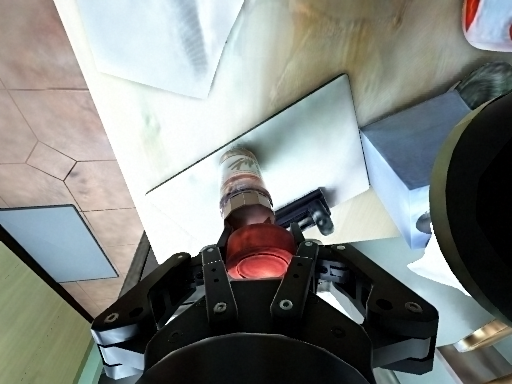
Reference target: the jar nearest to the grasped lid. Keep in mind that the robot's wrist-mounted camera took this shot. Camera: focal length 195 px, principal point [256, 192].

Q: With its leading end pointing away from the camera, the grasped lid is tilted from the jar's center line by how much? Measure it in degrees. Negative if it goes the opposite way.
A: -1.9
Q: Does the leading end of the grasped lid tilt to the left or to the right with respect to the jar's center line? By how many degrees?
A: right, 9.8°
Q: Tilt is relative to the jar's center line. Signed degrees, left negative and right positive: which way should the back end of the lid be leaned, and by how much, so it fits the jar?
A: +9.8°
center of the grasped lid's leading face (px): [261, 245]
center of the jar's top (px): [250, 224]
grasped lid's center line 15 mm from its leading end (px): [261, 262]
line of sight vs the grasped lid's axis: 54.4°
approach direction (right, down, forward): [-0.17, -0.57, 0.80]
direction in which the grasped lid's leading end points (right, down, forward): [-0.01, -0.63, 0.78]
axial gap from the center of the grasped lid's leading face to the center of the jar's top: 24 mm
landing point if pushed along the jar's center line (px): [256, 225]
